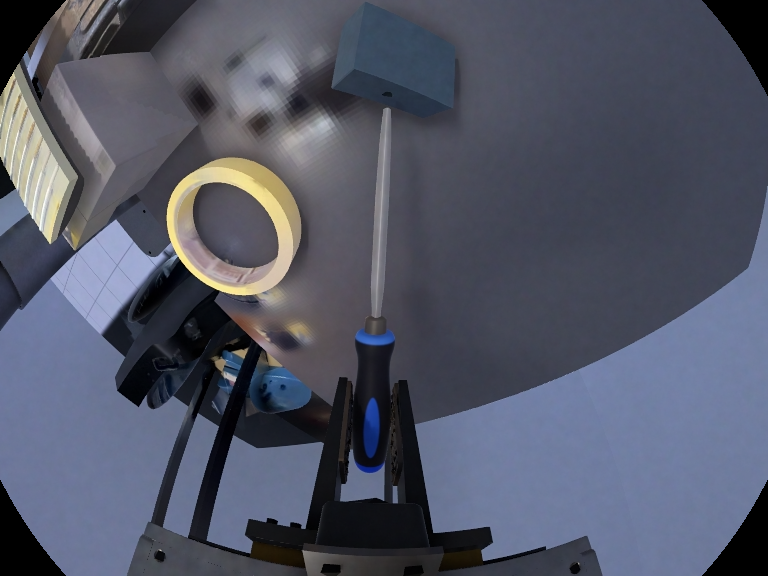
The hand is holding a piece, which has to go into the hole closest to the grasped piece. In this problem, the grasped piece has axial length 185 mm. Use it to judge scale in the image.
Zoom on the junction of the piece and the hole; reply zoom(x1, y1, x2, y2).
zoom(330, 70, 450, 190)
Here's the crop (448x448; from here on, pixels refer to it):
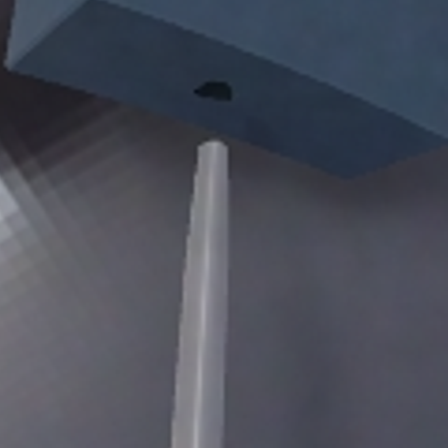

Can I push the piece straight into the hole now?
No. Swing the piece's back end 2° left, pivoting on its leading end. Move the piece 2.0 mm to the far side. Then guide it straight in.

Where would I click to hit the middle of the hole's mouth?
[218, 92]

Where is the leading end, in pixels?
[212, 146]

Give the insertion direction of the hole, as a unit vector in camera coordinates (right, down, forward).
[0.09, -0.98, -0.18]

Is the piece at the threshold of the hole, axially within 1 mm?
No

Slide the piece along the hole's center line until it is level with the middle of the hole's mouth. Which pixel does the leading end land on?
[219, 85]
